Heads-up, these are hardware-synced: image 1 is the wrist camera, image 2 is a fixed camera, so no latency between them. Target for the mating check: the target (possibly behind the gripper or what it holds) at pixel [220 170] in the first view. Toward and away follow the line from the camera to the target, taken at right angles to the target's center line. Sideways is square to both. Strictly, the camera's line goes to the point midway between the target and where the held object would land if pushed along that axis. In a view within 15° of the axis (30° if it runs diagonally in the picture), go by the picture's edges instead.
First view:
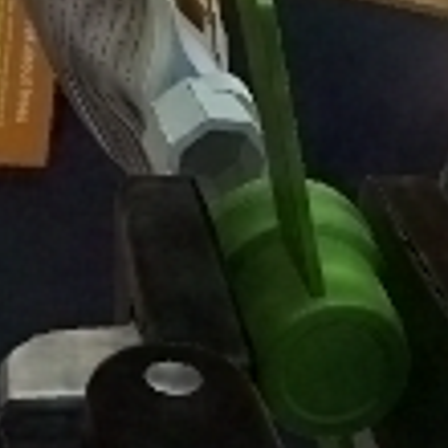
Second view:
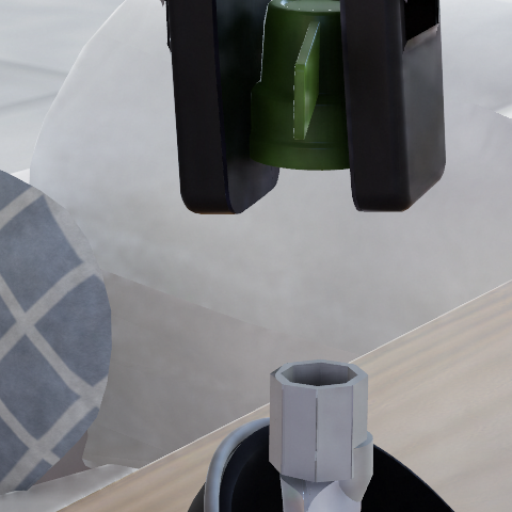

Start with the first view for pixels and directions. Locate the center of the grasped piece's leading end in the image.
(274, 264)
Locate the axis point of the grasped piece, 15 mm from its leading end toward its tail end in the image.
(321, 344)
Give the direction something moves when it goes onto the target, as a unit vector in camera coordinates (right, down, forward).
[-0.09, -0.32, 0.94]
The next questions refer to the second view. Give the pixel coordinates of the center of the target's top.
(319, 373)
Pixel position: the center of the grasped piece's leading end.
(316, 155)
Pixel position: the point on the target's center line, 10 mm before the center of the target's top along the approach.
(320, 299)
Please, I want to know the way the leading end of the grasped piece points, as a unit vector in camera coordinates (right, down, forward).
[-0.05, 0.97, 0.24]
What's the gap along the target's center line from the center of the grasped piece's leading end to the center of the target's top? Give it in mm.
28.3 mm
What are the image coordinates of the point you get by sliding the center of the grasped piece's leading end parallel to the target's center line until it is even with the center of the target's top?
(314, 367)
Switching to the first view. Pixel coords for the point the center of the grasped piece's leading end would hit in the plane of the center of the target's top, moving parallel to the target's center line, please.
(207, 148)
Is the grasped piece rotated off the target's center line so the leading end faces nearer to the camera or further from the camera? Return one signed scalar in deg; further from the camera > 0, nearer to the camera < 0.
-1
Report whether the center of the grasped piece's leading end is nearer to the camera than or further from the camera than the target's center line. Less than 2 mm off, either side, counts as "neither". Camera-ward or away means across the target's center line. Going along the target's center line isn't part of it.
Nearer
